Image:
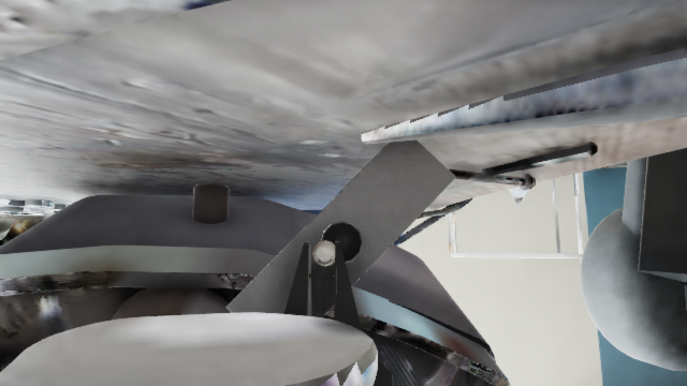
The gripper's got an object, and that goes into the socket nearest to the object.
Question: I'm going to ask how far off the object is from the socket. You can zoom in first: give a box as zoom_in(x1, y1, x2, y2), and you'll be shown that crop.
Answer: zoom_in(270, 190, 390, 310)
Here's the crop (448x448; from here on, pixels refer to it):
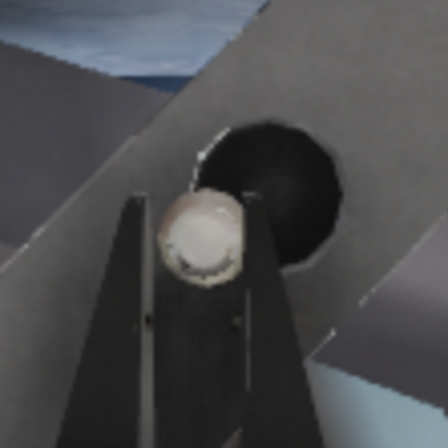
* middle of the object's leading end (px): [207, 236]
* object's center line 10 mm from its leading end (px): [205, 239]
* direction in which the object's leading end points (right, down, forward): [-0.03, 0.13, 0.99]
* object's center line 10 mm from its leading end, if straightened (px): [205, 241]
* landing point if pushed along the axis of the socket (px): [207, 235]
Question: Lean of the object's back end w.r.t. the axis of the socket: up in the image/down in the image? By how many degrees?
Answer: 1 degree up
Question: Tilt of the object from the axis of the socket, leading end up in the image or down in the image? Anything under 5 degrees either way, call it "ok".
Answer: ok
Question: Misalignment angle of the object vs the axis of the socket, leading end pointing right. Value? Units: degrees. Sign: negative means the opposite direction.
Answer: 0
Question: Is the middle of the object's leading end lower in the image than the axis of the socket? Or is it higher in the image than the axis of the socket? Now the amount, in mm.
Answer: 3.1 mm lower
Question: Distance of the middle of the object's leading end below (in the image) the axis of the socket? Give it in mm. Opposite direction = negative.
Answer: 3.1
